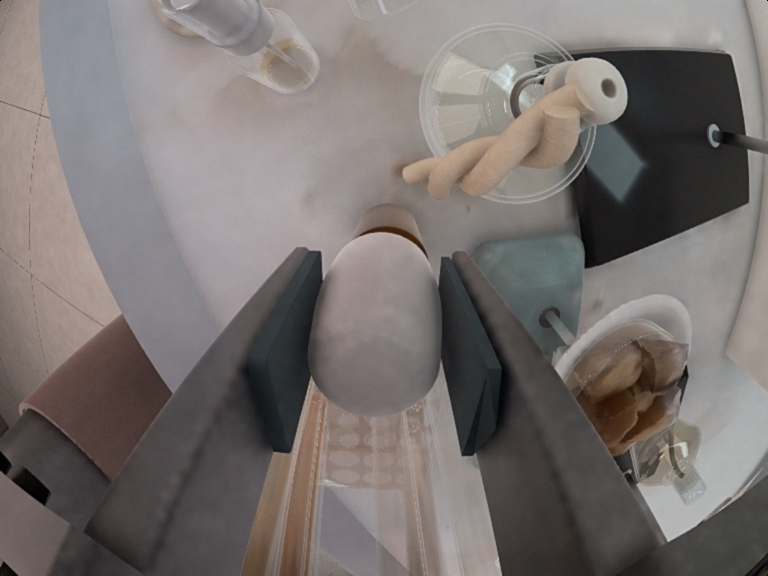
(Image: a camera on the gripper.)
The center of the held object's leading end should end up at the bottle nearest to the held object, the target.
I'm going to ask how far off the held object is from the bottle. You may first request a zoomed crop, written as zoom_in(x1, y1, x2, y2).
zoom_in(250, 110, 570, 430)
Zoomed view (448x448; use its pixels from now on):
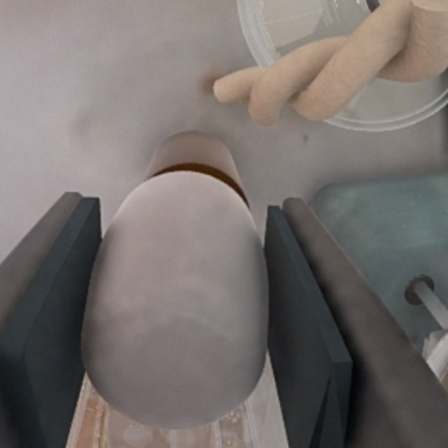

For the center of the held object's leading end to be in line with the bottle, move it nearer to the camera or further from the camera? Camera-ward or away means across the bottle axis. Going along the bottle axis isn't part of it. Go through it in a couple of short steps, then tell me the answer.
Leading end at (184, 240), bottle at (191, 225)
Gap along the axis ≈ 23.6 mm
Pushed straight on, it lands at (184, 205)
Its miss has a component of 20.5 px nearer to the camera
Scale that way ≈ 3.71 px/mm
Offset = 20.5 / 3.71 = 5.5 mm
Final answer: Further

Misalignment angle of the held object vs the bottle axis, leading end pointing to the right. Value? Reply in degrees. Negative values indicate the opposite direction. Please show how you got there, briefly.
Leading end at (184, 240)
30 mm back along its center line: (176, 317)
If it were straight, that would be at (182, 318)
The difference has a component of 5.9 px to the left
At about 6.83 px/mm, that's 5.9 / 6.83 = 0.9 mm
Its back end leans asin(0.9 / 30) = 2° that way, so its leading end points to the right
Final answer: +2

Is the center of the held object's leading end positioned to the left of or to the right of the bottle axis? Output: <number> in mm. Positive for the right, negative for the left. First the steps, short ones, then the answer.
Leading end at (184, 240), bottle at (191, 225)
Gap along the axis ≈ 23.6 mm
Pushed straight on, it lands at (184, 205)
Its miss has a component of 6.7 px to the left
Scale that way ≈ 3.93 px/mm
Offset = 6.7 / 3.93 = 1.7 mm
Final answer: -1.7

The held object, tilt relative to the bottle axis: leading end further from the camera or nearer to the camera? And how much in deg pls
0°
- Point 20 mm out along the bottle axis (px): (192, 258)
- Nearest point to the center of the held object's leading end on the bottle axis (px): (192, 265)
